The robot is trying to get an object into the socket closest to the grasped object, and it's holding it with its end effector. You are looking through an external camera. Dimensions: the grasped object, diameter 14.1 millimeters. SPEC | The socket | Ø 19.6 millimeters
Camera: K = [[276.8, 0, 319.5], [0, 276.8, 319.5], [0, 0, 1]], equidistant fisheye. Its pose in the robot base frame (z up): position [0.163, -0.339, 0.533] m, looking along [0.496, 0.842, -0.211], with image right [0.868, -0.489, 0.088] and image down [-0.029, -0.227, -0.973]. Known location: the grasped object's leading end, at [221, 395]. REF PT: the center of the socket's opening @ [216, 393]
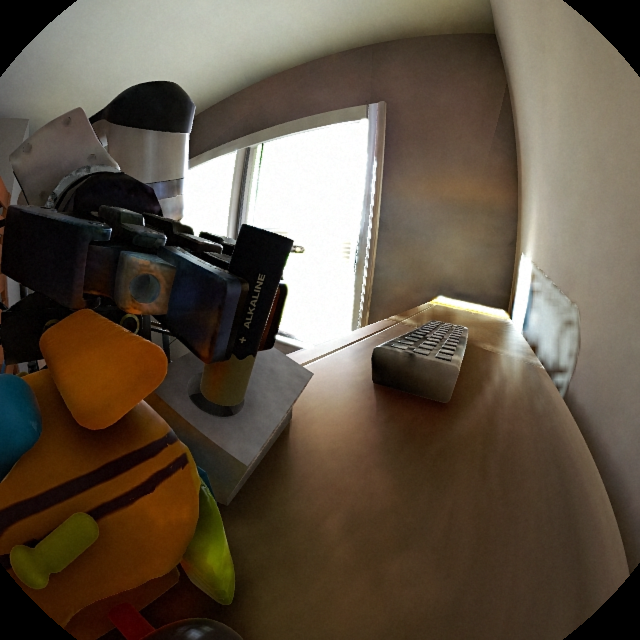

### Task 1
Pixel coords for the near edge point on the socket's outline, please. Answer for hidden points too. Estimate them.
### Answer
[207, 413]
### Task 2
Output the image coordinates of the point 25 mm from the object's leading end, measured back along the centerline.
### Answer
[240, 321]
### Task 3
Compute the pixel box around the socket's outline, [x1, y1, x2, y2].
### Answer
[187, 371, 244, 417]
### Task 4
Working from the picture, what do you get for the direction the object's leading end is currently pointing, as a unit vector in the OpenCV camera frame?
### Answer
[-0.34, 0.91, 0.25]
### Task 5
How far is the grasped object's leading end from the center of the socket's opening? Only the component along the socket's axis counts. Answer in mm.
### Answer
3 mm
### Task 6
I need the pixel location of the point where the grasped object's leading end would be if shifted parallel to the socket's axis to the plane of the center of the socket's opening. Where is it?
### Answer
[219, 401]
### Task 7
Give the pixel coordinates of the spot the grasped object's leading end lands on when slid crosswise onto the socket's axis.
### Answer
[218, 387]
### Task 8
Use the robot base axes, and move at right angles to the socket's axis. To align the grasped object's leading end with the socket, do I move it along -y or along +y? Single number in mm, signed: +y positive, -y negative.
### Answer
+3
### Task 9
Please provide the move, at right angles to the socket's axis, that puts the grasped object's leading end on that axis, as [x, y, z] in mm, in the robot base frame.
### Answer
[-0.3, 3.1, 1.3]
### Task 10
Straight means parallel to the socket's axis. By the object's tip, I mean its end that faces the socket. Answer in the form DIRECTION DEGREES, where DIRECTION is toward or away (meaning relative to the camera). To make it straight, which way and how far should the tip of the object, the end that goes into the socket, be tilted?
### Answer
away 8
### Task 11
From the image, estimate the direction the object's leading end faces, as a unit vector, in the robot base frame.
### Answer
[-0.20, 0.17, -0.96]
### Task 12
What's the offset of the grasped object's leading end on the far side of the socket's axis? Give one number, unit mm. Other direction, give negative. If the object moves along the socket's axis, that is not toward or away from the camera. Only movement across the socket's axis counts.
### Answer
-3
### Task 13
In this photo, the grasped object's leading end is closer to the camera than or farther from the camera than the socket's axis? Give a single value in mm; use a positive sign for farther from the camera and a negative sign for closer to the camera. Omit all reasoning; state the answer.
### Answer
-3
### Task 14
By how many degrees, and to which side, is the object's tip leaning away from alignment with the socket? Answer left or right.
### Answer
8 degrees, right
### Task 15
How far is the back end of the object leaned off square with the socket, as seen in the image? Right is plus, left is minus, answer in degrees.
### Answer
-8°
